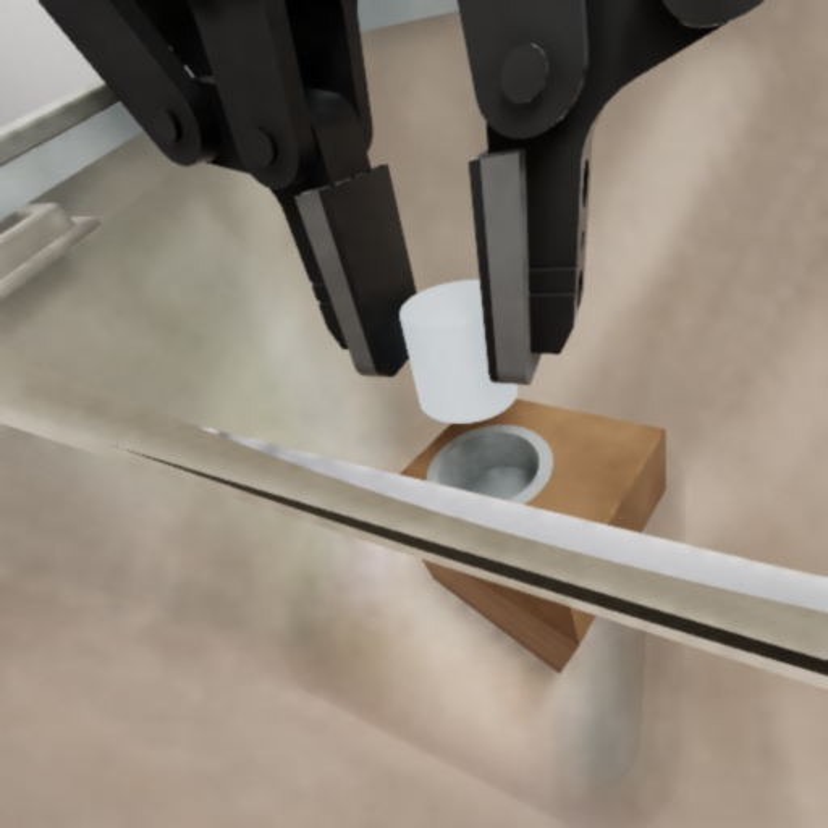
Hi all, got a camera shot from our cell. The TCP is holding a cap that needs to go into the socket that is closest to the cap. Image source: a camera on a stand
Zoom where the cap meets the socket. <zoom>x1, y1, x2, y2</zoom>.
<zoom>270, 190, 640, 560</zoom>
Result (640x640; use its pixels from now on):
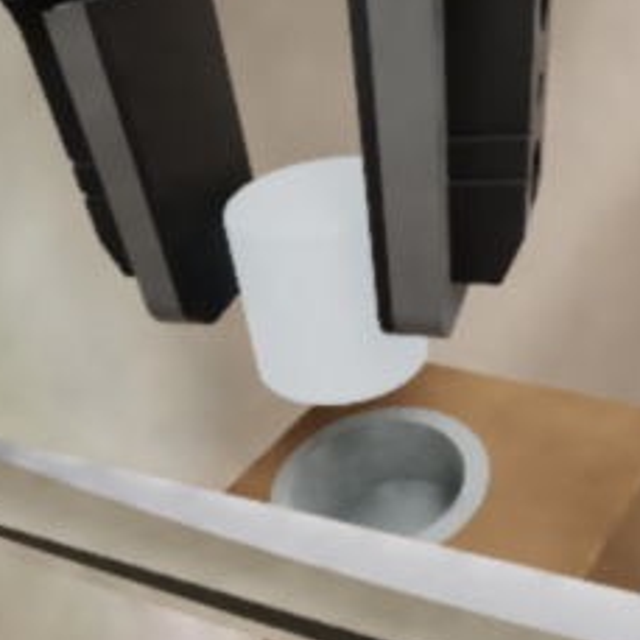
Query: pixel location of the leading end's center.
(341,354)
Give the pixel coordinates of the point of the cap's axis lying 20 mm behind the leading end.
(321,220)
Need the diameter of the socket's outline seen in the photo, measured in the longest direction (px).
178 px
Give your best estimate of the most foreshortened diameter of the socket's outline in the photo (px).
121 px
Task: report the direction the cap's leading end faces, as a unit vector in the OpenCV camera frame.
[0.20, 0.80, 0.56]
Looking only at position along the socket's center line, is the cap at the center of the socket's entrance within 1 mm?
No
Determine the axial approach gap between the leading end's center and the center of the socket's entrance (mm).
22.3 mm
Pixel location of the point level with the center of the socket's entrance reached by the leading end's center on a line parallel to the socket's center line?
(378,468)
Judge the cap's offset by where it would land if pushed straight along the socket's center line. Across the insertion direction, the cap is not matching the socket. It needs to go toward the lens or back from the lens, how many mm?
Toward the lens, 1.9 mm.
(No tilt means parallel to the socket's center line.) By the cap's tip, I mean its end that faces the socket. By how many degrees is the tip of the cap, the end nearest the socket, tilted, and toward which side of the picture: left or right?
8° to the left
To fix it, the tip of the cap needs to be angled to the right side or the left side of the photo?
It needs to be angled to the right side.
